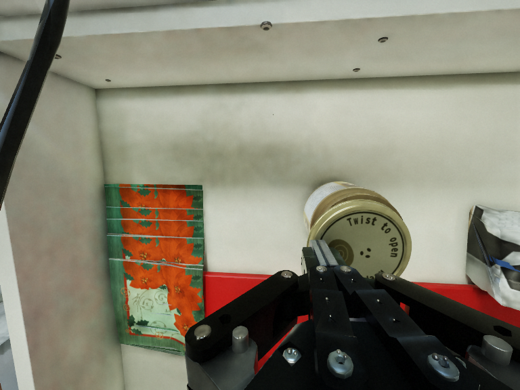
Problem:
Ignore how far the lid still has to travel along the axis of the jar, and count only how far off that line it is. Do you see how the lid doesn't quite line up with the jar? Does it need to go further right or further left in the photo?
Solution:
It needs to go further right.

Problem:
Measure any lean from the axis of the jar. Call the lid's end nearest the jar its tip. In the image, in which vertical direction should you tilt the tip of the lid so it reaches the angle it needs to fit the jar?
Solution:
Down

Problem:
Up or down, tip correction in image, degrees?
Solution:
Down 5.5°

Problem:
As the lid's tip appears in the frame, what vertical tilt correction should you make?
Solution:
Tip tilted down

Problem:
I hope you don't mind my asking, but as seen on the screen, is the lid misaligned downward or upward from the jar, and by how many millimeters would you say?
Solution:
Downward, 4.9 mm

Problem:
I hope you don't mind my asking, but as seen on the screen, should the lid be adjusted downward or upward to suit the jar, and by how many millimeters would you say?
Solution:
Upward, 4.9 mm

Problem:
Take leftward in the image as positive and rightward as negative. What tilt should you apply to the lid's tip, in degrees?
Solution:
-3.5°

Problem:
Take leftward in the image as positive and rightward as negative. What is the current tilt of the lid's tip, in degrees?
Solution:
3.5°

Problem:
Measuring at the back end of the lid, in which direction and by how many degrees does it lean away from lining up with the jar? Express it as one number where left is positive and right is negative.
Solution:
-3.5°
